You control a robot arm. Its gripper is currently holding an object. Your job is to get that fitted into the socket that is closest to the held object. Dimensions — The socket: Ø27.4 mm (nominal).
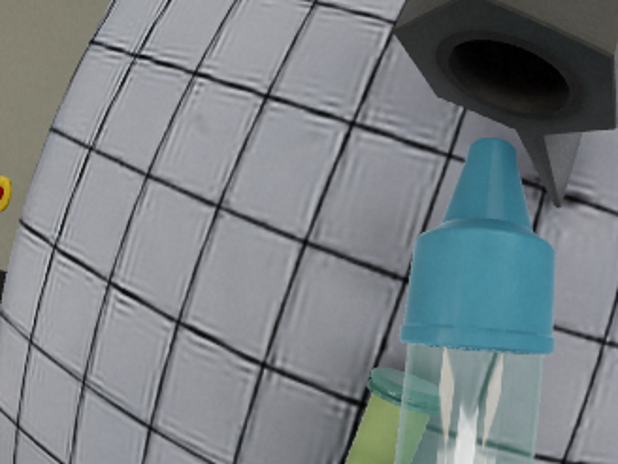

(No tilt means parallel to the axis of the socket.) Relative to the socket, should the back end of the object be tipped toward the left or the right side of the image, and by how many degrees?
Toward the left side, 15 degrees
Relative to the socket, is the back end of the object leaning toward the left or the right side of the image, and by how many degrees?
Toward the right side, 15 degrees
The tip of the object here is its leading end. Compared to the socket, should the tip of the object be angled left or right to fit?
Right.
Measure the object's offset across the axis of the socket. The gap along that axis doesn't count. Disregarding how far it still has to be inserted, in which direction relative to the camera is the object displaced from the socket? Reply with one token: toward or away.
away
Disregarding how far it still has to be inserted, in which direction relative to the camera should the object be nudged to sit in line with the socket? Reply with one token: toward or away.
toward
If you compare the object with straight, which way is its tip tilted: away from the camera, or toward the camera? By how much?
Away from the camera, 7 degrees
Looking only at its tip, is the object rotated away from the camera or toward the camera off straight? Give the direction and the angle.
Away from the camera, 7°
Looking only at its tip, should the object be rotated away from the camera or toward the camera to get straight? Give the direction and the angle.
Toward the camera, 7°
